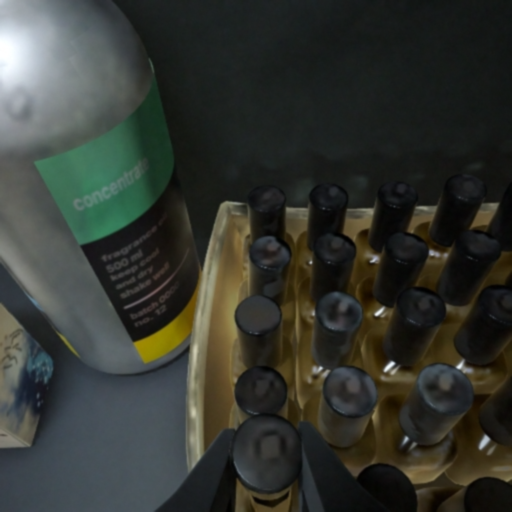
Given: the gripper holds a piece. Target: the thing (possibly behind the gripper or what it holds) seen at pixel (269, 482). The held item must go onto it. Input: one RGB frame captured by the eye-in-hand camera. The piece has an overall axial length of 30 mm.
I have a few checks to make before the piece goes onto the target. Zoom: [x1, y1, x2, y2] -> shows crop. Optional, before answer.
[160, 352, 320, 512]
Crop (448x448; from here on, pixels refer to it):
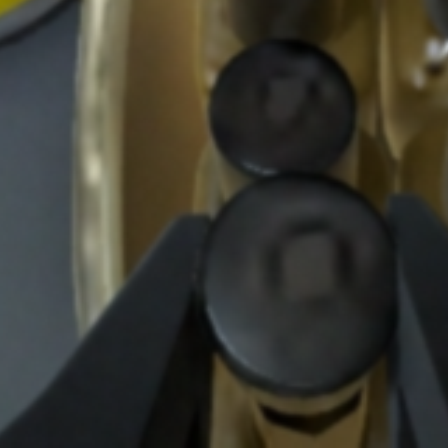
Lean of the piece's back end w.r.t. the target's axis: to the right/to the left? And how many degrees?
right, 1 degree
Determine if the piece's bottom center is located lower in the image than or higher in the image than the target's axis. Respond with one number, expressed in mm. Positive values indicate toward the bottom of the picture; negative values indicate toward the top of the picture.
-3.4
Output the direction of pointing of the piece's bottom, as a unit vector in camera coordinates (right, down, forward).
[0.03, 0.51, 0.86]
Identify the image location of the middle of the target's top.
(305, 365)
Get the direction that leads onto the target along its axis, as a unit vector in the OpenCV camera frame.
[0.05, 0.62, 0.78]
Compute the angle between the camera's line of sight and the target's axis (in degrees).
12 degrees
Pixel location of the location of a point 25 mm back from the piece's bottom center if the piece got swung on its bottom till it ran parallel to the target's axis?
(292, 237)
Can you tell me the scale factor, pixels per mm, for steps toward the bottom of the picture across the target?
11.7
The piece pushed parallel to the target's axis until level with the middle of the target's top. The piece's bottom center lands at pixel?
(301, 325)
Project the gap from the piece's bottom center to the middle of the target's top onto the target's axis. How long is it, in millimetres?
Can't tell exactly when looking along the axis: roughly 0 to 10 mm. A side view would help.
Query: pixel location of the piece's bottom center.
(301, 319)
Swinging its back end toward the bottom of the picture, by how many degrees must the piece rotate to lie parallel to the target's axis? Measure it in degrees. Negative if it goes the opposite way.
-8
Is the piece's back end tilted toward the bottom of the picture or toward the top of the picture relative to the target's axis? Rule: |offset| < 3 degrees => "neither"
down
